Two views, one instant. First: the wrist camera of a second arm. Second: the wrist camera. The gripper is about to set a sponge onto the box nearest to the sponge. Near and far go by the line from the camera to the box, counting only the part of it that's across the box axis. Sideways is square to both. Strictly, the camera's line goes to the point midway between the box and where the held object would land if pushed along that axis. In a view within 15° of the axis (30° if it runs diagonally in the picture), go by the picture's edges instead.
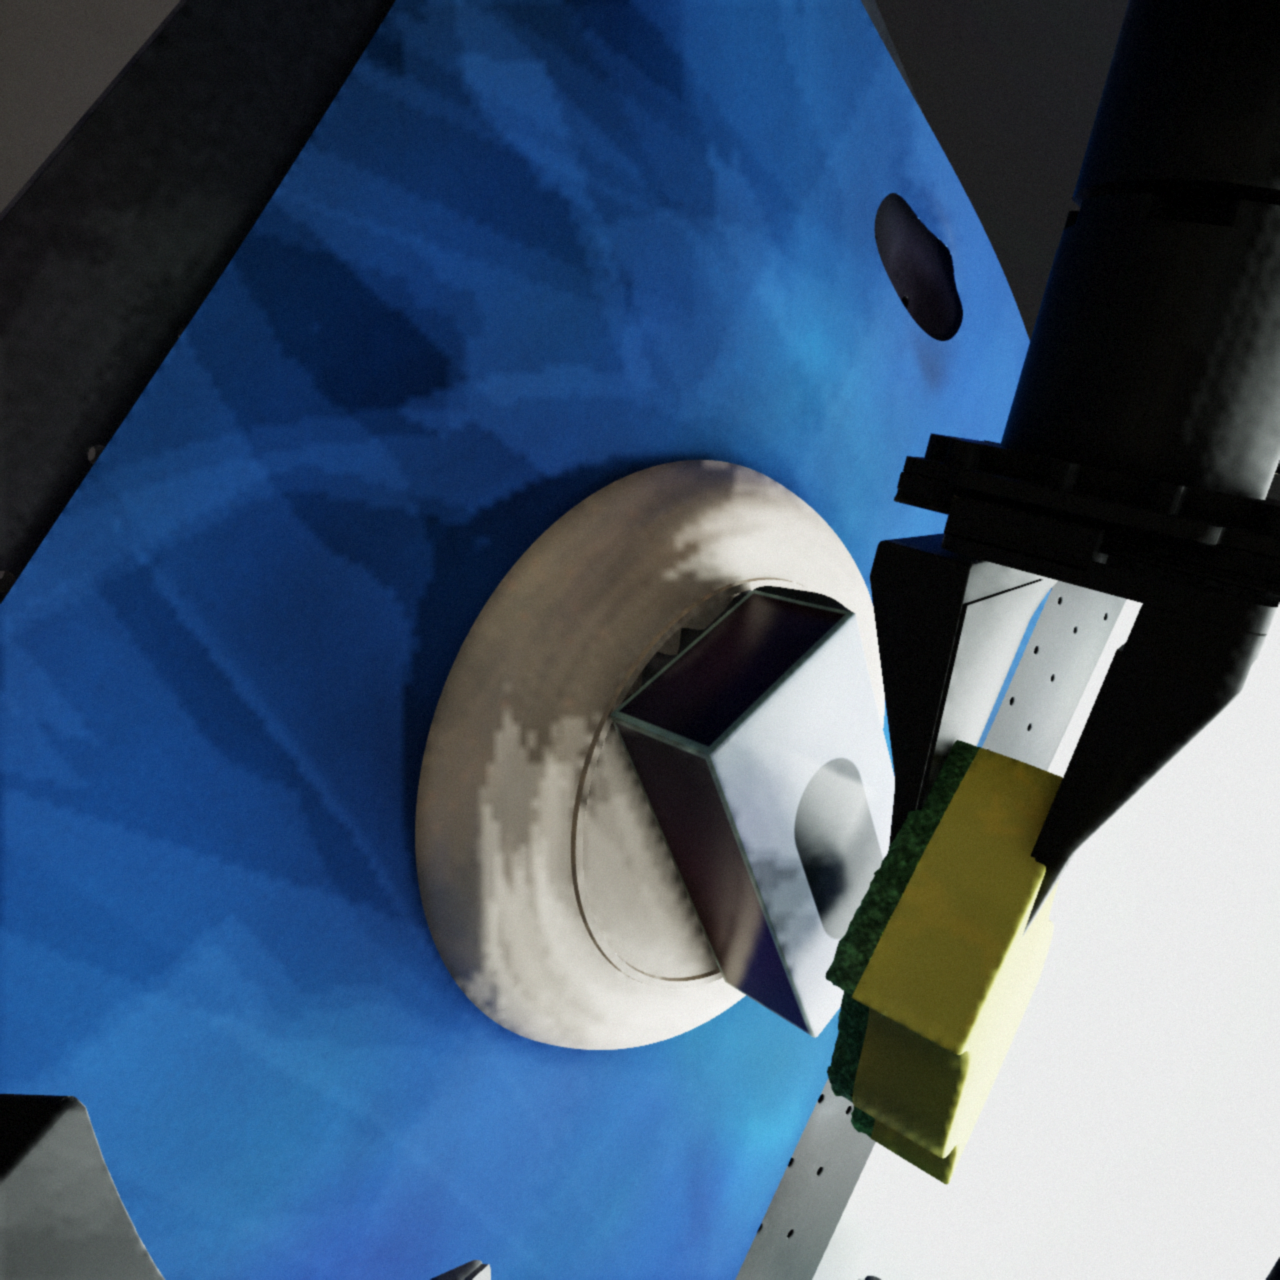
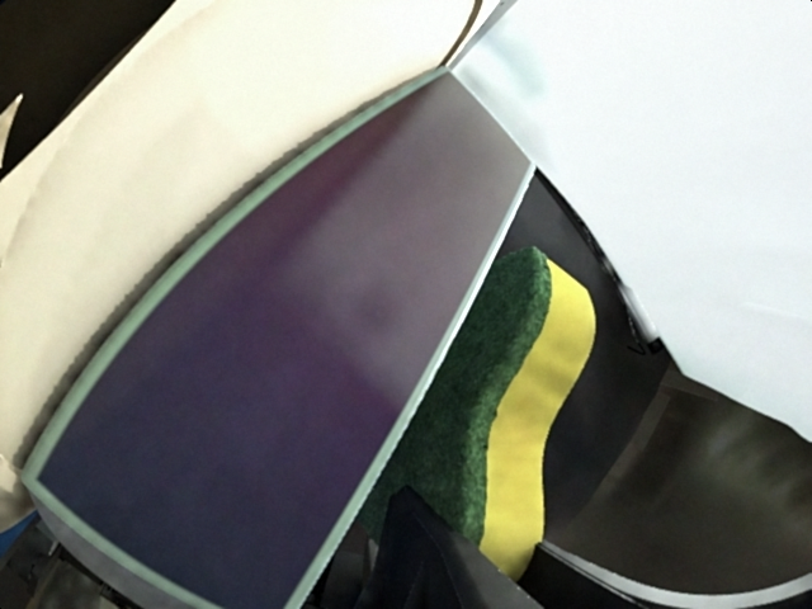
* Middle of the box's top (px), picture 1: (835, 838)
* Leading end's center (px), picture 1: (893, 940)
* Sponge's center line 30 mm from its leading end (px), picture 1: (1011, 999)
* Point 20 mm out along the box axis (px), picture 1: (896, 864)
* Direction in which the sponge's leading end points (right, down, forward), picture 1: [-0.80, -0.30, 0.51]
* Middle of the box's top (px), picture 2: (380, 346)
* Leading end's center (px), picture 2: (428, 402)
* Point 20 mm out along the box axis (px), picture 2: (437, 393)
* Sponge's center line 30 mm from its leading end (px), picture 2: (497, 428)
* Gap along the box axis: 30.2 mm
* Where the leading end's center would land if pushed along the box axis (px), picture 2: (357, 343)
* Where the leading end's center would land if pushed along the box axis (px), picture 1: (799, 893)
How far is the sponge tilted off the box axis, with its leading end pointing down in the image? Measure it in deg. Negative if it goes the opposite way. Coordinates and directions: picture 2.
15
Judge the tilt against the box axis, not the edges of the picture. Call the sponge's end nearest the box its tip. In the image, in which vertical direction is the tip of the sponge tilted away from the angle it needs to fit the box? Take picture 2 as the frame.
Down
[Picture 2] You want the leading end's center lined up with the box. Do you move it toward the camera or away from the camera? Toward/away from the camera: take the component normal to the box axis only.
Toward
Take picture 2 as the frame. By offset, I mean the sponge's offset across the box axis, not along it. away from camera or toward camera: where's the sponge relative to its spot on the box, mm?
away from camera, 18.8 mm
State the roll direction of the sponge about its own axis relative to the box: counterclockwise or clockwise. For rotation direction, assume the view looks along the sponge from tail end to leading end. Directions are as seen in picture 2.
Counterclockwise
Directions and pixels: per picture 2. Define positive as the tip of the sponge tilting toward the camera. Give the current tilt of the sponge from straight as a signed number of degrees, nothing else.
-2
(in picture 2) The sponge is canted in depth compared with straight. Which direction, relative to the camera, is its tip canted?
Away from the camera
